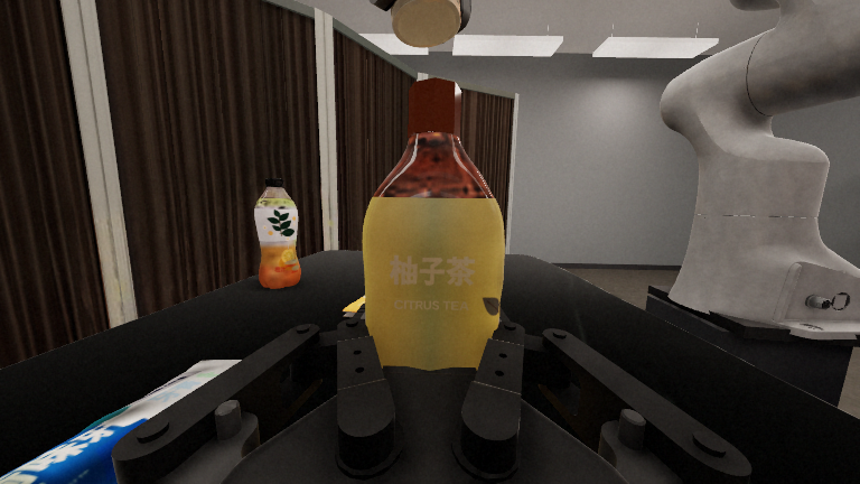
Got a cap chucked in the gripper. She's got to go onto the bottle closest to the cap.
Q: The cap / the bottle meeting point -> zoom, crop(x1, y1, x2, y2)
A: crop(350, 0, 500, 150)
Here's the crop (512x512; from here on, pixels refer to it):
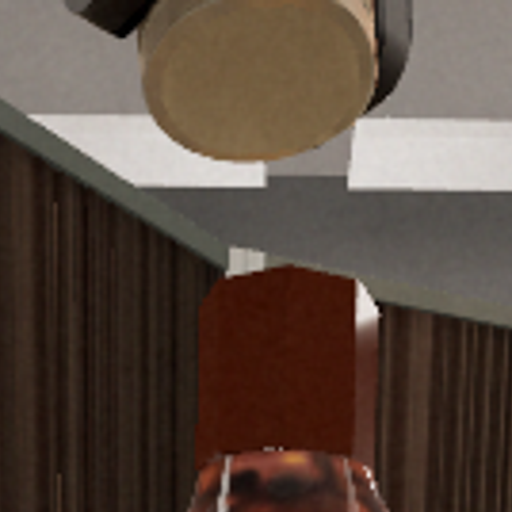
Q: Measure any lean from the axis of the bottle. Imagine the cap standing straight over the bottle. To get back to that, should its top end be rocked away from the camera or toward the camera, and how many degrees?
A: Toward the camera, 2 degrees.
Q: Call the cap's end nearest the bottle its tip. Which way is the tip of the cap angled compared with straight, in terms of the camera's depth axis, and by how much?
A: Toward the camera, 2°
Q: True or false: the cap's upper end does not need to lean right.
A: false
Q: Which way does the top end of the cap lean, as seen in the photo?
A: Left
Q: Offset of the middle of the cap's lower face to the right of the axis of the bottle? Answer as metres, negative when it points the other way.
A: -0.0040
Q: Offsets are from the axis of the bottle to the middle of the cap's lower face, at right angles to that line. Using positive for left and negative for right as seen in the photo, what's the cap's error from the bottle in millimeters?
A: +4.0 mm
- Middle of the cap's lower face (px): [262, 94]
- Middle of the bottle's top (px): [288, 309]
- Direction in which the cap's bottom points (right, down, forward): [0.10, 0.99, 0.11]
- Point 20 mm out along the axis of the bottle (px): [291, 148]
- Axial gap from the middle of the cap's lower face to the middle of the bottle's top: 0.0267 m
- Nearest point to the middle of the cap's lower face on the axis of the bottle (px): [292, 92]
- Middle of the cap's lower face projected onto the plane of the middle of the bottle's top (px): [259, 310]
